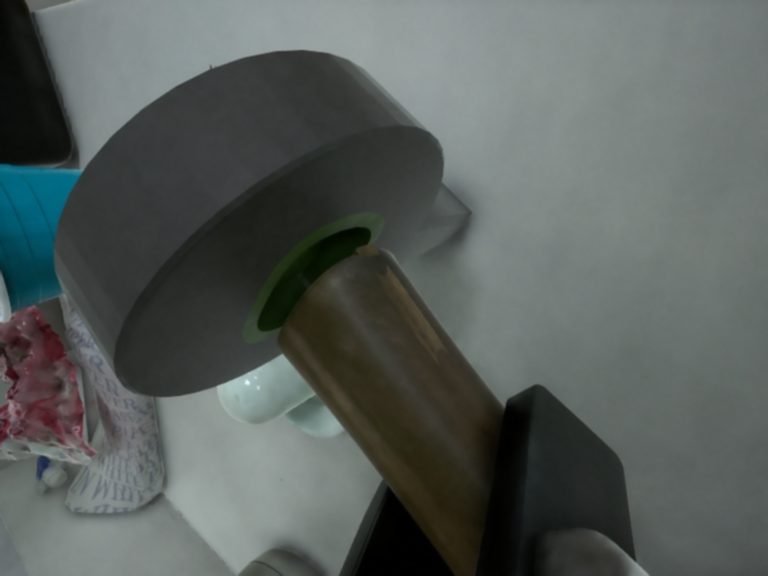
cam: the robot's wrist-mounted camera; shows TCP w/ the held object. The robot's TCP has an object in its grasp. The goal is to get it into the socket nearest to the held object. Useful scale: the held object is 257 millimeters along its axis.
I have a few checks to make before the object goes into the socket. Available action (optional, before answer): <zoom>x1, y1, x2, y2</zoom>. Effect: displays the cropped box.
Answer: <zoom>150, 160, 540, 550</zoom>
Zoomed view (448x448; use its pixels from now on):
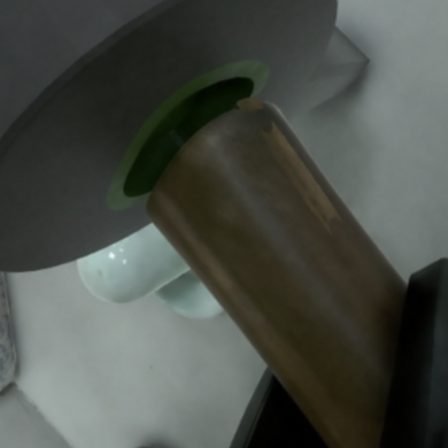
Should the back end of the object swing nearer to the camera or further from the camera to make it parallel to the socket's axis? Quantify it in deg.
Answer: 0 degrees
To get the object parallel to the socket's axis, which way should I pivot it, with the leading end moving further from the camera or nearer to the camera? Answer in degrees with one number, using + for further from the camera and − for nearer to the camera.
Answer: 0
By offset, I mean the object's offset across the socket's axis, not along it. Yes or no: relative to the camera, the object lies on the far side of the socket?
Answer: No
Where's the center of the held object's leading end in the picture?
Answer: (205, 153)
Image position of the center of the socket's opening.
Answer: (190, 140)
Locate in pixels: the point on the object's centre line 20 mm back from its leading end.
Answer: (269, 233)
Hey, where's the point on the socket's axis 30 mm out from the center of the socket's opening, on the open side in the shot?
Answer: (283, 253)
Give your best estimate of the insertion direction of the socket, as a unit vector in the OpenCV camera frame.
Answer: [-0.65, -0.74, 0.21]
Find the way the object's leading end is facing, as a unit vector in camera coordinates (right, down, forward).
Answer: [-0.63, -0.75, 0.21]
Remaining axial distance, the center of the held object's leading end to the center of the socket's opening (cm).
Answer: 0.5 cm
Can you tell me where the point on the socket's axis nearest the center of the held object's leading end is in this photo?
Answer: (205, 159)
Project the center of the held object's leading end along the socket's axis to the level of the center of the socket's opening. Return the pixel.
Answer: (189, 134)
